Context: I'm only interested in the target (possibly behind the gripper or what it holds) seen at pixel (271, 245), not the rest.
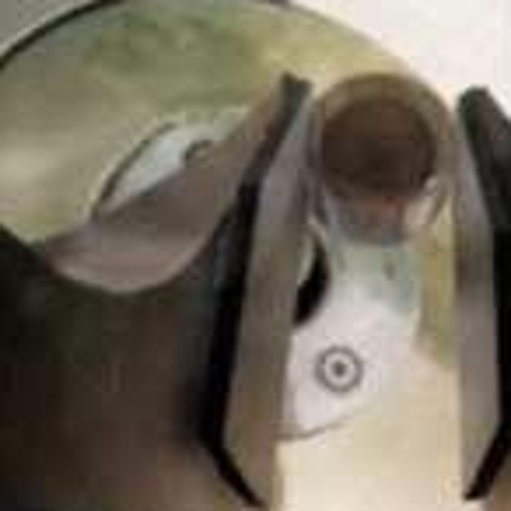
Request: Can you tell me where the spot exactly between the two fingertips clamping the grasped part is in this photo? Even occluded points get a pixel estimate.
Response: x=381, y=76
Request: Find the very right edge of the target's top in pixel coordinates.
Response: x=316, y=253
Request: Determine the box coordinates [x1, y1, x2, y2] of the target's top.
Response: [225, 201, 315, 292]
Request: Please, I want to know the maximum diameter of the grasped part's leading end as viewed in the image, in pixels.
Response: 142
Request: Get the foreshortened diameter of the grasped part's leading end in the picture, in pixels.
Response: 126
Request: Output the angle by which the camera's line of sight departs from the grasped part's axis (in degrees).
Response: 26
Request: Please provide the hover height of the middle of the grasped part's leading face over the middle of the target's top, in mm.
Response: 28
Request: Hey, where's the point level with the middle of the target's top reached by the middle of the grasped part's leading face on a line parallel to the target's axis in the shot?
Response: x=315, y=234
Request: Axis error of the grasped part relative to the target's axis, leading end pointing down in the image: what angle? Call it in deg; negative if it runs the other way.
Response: 2
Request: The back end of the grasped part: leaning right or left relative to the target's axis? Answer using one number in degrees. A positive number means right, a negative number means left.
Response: -25
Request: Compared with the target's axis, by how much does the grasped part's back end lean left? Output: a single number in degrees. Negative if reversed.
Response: 25
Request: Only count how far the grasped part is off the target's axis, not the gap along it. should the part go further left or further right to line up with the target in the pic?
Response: further left
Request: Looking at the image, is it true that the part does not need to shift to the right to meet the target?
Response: Yes
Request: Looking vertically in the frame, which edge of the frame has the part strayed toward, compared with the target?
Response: The top edge
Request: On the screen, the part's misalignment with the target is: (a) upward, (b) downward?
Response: (a) upward
